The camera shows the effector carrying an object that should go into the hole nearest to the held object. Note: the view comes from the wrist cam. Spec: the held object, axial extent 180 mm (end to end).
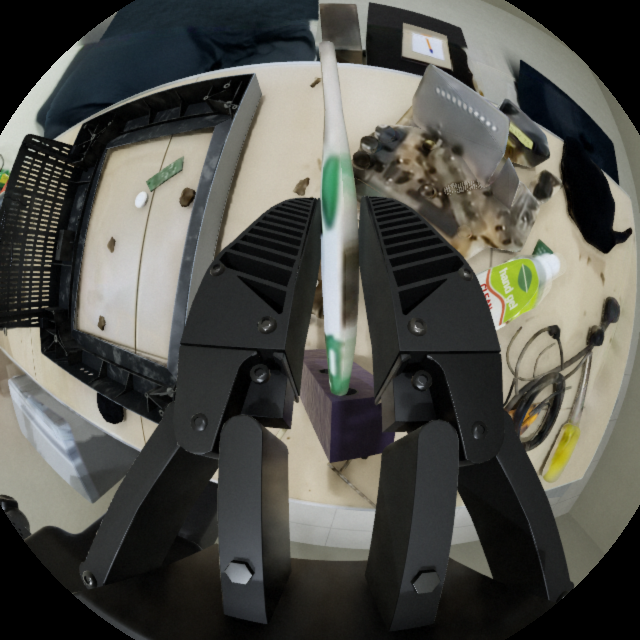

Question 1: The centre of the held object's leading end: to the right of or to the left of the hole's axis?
left
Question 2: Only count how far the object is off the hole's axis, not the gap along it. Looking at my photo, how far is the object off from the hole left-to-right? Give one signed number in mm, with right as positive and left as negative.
-3.3 mm
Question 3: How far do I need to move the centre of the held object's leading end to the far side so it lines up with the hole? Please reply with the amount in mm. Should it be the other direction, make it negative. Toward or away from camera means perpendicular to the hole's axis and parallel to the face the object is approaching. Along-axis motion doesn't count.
6.1
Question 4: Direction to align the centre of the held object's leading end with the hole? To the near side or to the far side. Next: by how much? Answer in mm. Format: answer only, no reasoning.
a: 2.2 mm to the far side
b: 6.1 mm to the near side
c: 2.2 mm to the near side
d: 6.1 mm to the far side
d
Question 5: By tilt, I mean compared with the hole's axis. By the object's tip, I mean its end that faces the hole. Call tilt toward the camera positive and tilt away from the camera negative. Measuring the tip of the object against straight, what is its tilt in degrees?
-23°
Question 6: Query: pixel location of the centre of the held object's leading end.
(339, 391)
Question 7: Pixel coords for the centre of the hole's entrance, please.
(345, 391)
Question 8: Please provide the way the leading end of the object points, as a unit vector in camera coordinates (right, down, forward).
[0.03, 0.87, 0.49]
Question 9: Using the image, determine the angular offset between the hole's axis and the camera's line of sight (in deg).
68
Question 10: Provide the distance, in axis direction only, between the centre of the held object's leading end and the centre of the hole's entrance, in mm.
2.5
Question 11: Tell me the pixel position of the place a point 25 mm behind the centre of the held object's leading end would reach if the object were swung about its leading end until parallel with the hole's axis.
(340, 343)
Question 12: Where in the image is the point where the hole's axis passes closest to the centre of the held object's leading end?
(345, 387)
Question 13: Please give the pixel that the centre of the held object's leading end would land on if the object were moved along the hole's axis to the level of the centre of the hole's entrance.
(339, 395)
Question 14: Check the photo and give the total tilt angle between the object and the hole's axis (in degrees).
23
